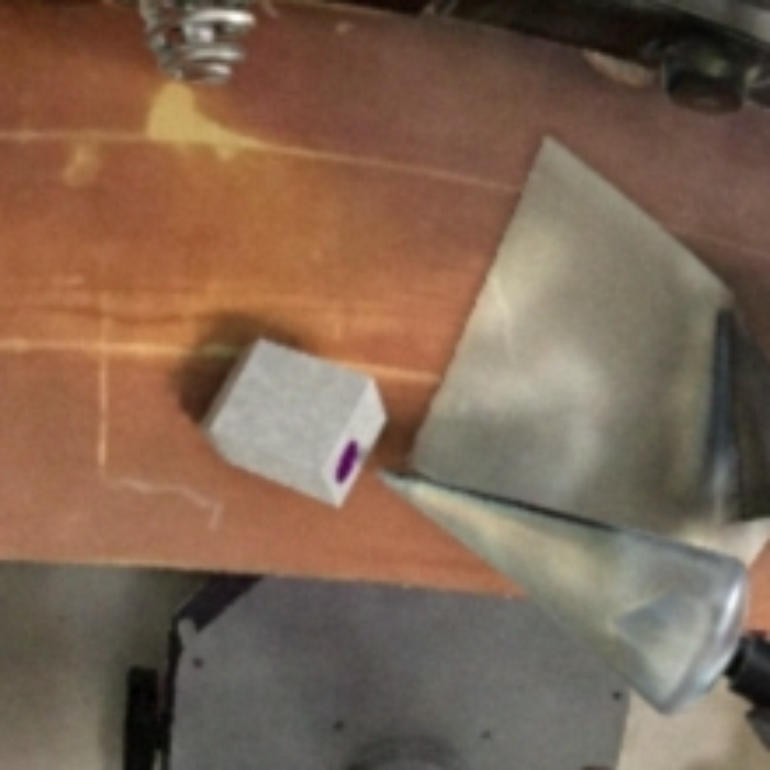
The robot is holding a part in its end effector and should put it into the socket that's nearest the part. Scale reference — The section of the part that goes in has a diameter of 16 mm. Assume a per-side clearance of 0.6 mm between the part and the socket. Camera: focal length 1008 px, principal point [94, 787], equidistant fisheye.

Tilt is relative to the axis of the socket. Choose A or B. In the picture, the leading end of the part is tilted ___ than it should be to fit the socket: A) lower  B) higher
B
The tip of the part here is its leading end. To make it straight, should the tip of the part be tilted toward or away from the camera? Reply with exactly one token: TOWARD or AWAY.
AWAY
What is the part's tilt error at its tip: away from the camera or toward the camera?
The tip is off by 5° toward the camera.
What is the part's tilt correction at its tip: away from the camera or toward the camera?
The tip needs 5° away from the camera.
